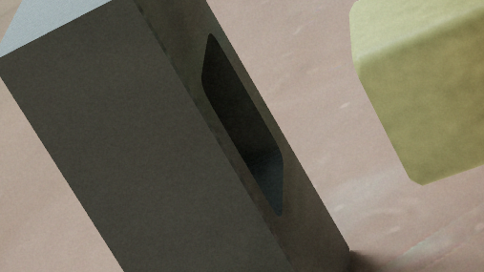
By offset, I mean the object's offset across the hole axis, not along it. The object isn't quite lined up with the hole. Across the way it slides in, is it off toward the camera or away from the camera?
away

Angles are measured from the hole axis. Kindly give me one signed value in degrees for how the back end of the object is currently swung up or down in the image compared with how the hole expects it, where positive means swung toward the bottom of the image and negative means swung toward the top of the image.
+3°

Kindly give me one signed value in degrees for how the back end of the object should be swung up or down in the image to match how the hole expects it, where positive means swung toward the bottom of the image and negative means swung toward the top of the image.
-3°

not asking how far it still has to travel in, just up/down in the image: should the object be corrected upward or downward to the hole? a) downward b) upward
b

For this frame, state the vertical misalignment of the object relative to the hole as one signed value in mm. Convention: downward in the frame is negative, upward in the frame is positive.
-8 mm

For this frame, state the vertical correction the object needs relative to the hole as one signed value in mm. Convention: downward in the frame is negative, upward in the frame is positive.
+8 mm
